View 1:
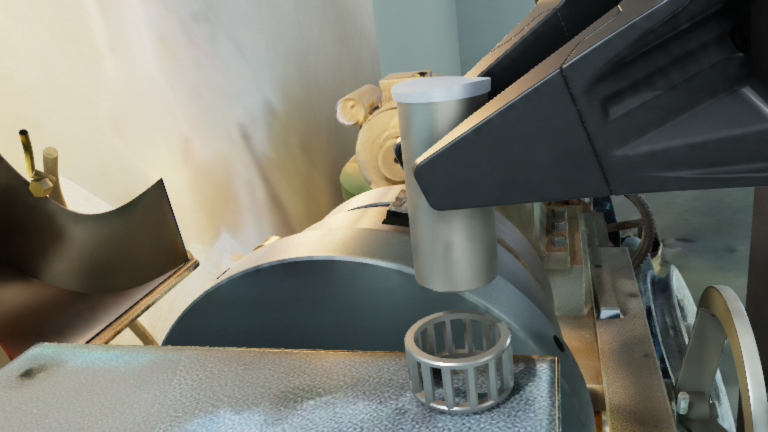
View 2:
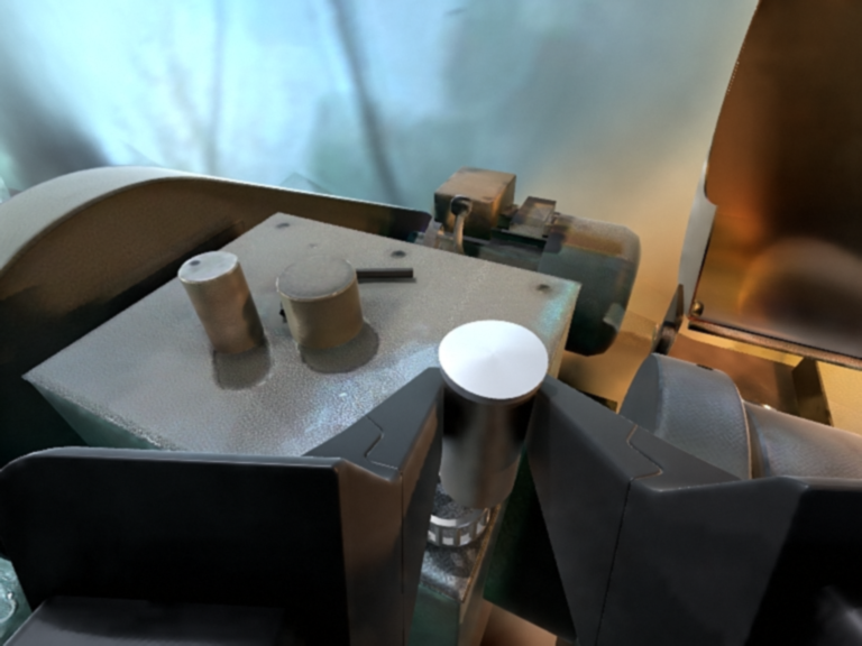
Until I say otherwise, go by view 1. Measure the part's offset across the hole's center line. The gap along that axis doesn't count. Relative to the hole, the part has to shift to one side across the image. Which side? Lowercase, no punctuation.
left
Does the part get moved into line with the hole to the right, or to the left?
left
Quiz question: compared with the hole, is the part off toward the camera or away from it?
Away from it
